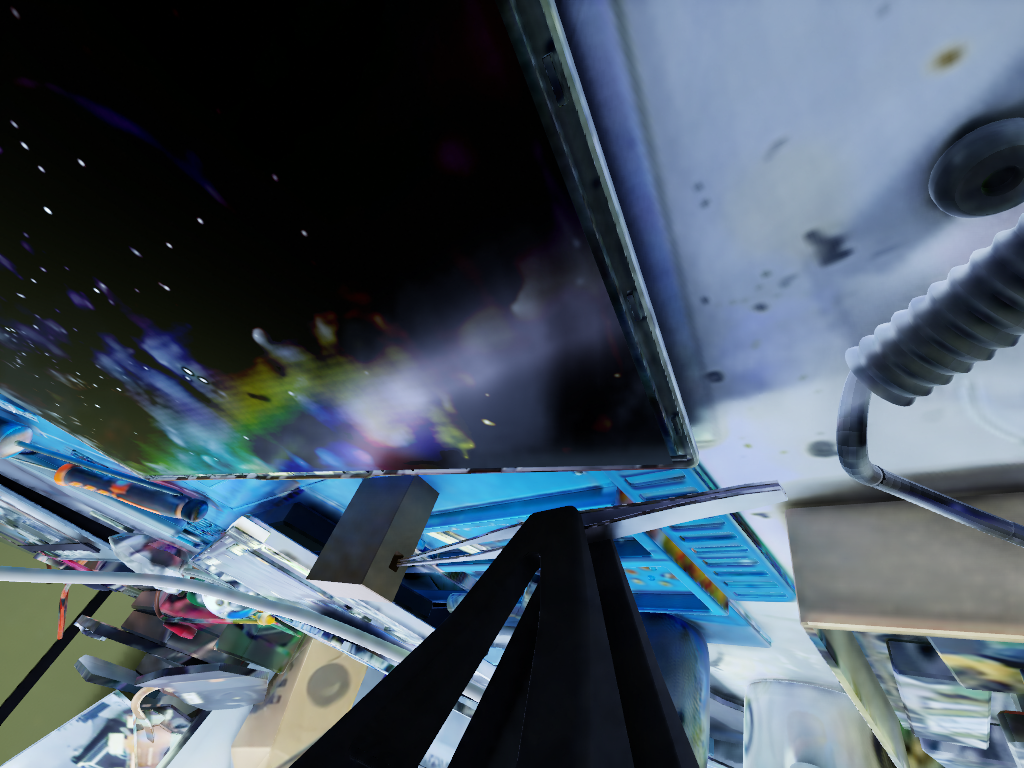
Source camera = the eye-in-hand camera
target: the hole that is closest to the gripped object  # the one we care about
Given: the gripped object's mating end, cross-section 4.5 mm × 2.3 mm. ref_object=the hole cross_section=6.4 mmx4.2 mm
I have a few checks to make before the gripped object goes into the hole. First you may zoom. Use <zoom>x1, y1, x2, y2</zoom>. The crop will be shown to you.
<zoom>360, 510, 460, 610</zoom>
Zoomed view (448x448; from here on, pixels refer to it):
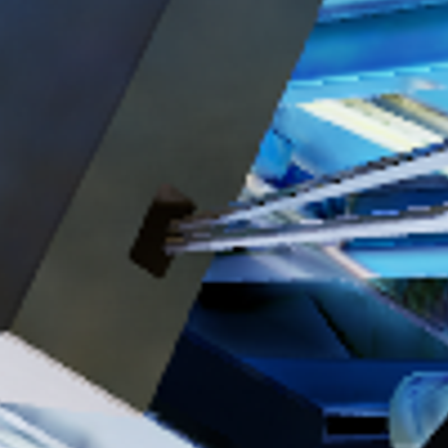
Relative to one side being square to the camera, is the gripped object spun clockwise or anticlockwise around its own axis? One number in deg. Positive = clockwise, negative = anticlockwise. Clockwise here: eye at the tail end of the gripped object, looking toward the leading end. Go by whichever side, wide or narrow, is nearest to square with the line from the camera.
23.7
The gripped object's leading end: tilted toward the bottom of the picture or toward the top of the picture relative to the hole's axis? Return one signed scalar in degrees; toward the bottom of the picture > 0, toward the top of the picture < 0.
7.8
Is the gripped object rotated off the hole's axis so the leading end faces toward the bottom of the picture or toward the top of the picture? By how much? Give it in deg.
Down, 7.8 deg
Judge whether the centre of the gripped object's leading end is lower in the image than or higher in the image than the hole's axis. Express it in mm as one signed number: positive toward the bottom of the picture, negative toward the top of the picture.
0.5
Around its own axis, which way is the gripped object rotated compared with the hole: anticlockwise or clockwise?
Anticlockwise
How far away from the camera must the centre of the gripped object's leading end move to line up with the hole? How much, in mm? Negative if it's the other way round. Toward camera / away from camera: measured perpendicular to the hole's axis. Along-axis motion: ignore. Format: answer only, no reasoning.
2.2
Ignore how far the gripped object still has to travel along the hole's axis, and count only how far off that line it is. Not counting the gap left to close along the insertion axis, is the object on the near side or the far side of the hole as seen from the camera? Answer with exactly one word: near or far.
near
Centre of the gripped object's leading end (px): (169, 237)
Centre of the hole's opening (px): (162, 230)
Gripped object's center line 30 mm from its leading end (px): (439, 186)
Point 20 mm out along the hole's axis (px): (337, 237)
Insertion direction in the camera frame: [-0.80, 0.20, 0.57]
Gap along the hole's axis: 3.6 mm
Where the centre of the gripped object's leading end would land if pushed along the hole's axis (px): (139, 235)
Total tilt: 8.2 deg
